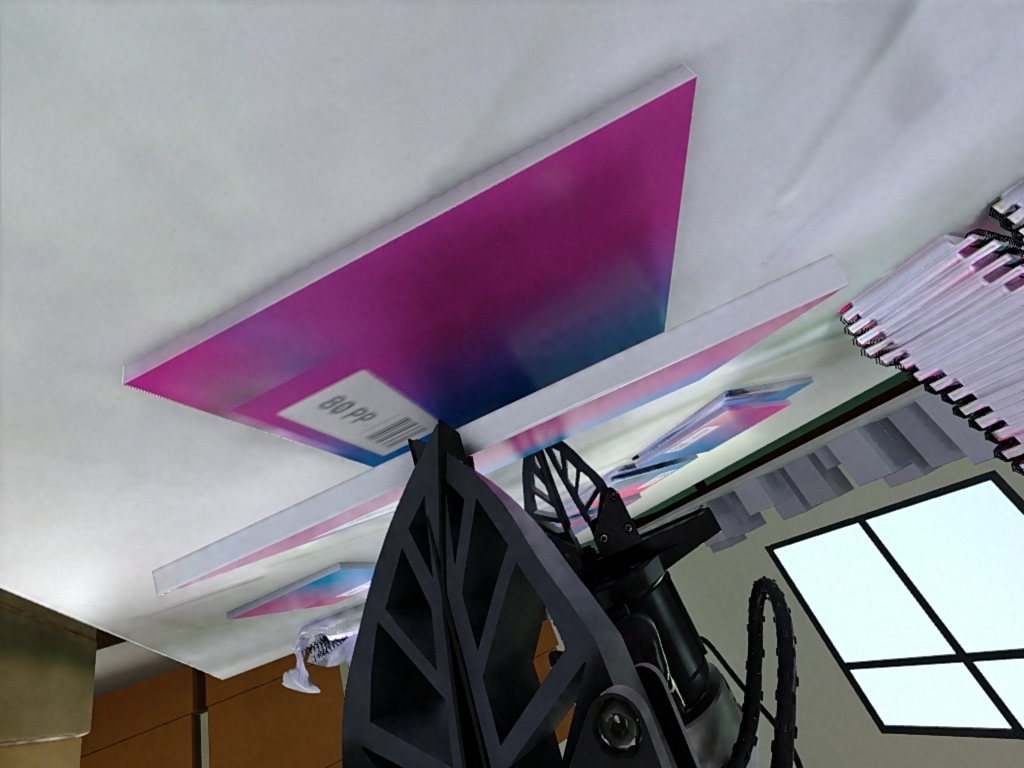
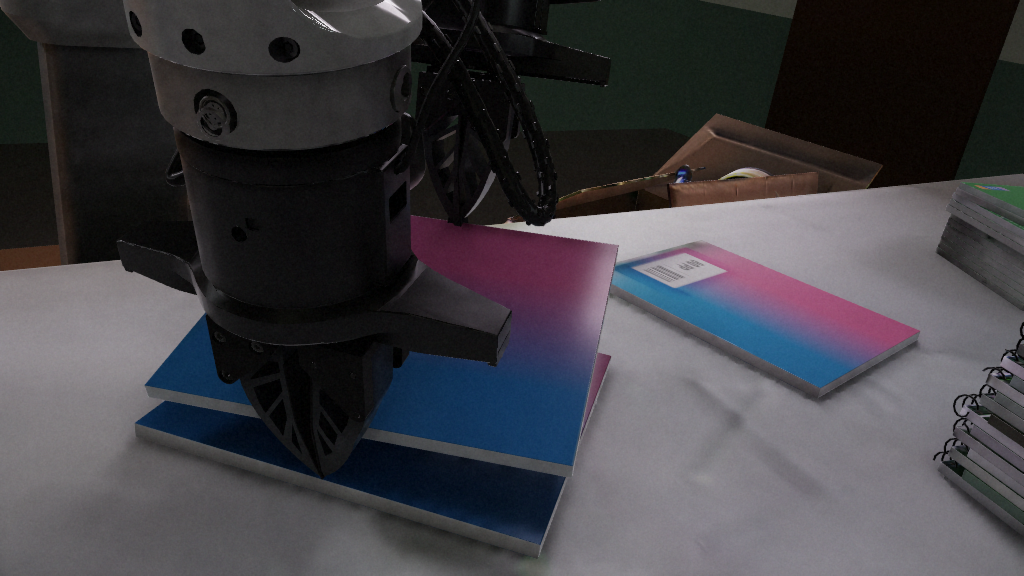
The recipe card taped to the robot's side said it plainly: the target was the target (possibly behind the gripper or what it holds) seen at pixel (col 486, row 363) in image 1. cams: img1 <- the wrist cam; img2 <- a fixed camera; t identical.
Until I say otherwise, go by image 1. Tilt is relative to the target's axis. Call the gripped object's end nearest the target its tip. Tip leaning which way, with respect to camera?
Toward the camera.

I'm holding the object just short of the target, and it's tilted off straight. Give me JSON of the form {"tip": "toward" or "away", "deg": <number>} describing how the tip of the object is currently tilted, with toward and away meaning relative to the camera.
{"tip": "toward", "deg": 15}
